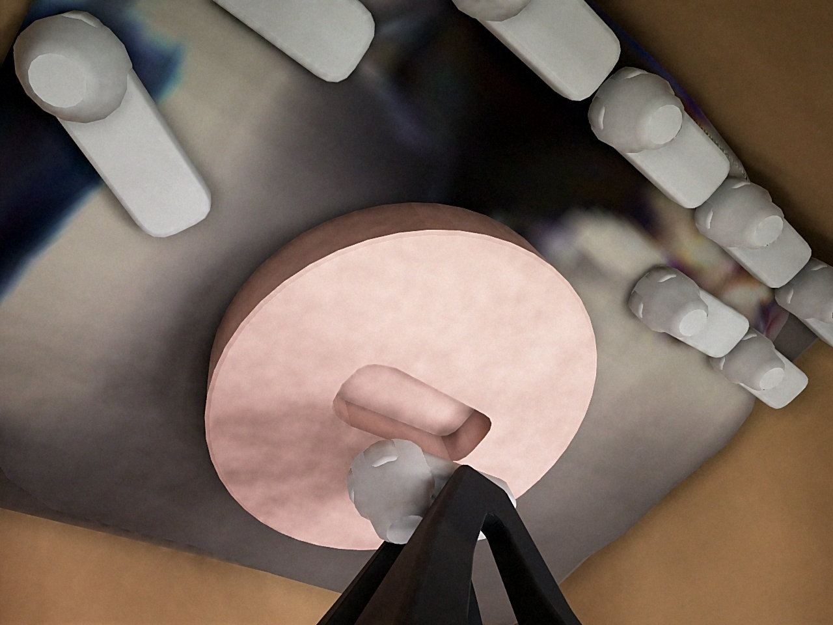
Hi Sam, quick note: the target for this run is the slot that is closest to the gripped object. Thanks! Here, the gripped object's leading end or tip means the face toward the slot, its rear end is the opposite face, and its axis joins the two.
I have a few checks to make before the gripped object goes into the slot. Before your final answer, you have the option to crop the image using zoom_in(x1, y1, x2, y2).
zoom_in(280, 230, 630, 580)
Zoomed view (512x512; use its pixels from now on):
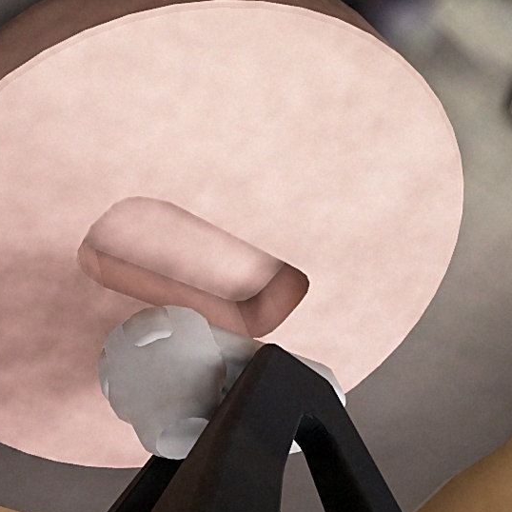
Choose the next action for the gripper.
Move the gripped object 2 mm right and 3 mm to the near side. Then guide it straight in.
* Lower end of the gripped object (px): (218, 365)
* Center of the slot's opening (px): (198, 272)
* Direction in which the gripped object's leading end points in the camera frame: [-0.27, -0.51, 0.81]
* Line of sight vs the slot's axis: 43°
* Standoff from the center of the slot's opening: 20 mm
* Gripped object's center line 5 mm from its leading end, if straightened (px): (226, 387)
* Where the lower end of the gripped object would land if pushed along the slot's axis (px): (191, 288)
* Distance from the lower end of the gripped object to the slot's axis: 4 mm
